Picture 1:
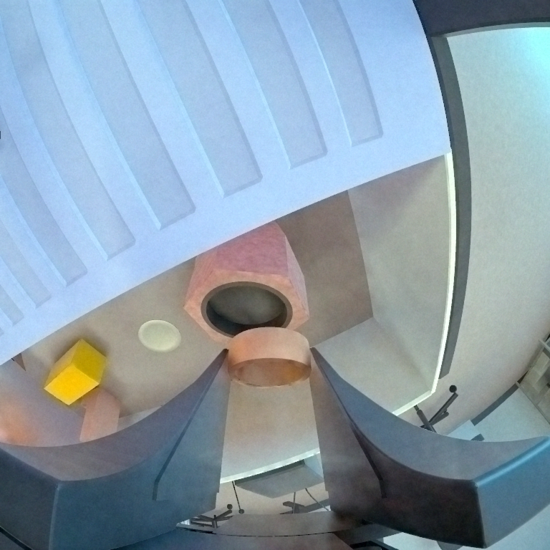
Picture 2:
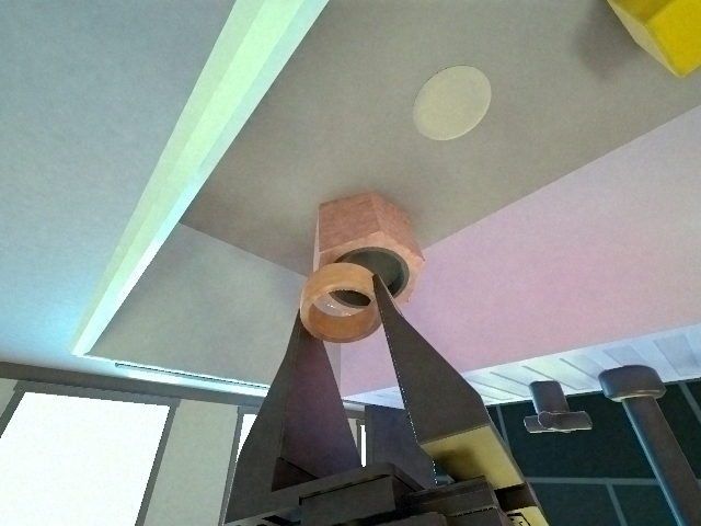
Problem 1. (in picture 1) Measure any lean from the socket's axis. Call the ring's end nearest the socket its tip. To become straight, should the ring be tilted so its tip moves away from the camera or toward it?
It should be tilted so its tip moves away from the camera.
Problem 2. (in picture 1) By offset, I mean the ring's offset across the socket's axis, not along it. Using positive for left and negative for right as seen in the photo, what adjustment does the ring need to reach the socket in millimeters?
+12 mm
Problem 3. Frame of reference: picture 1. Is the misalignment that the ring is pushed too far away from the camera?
Yes
